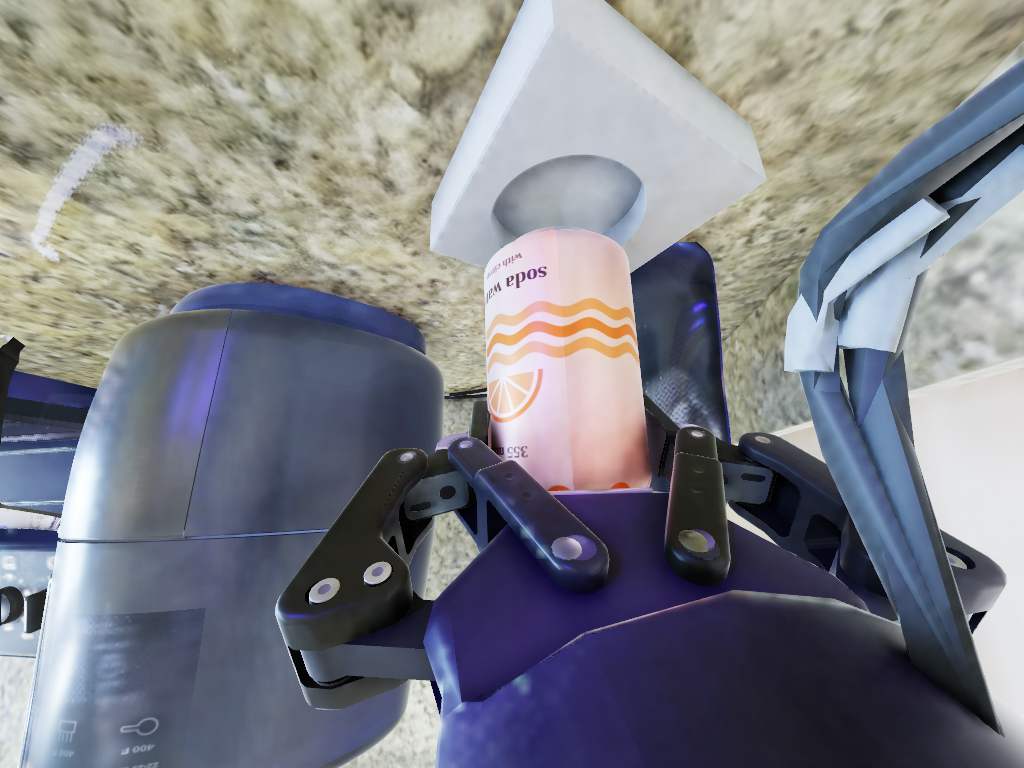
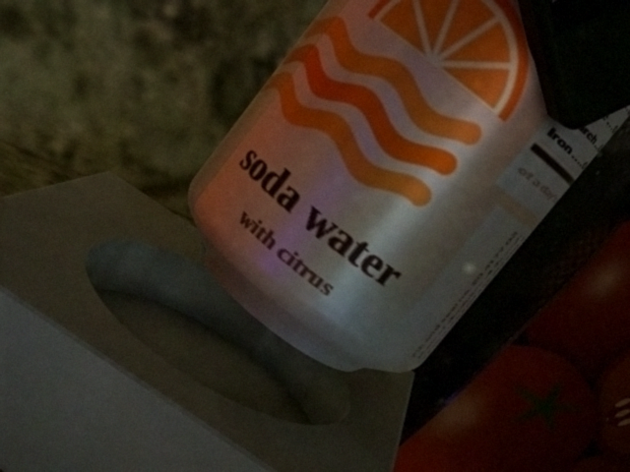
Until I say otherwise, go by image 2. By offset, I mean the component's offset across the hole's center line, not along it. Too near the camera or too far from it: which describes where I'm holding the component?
Too near the camera.
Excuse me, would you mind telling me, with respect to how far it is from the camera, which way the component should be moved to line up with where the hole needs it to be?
Farther from the camera
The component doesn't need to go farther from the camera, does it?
Yes, it does.
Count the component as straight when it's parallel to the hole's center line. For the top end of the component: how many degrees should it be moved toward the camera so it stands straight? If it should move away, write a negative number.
+4°
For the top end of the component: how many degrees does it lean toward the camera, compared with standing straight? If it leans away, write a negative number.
-4°
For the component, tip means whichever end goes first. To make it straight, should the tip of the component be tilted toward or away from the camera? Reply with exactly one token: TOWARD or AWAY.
AWAY
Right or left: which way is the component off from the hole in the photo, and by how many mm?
Right, 8.5 mm
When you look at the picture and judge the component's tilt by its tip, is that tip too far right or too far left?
The tip is too far left.
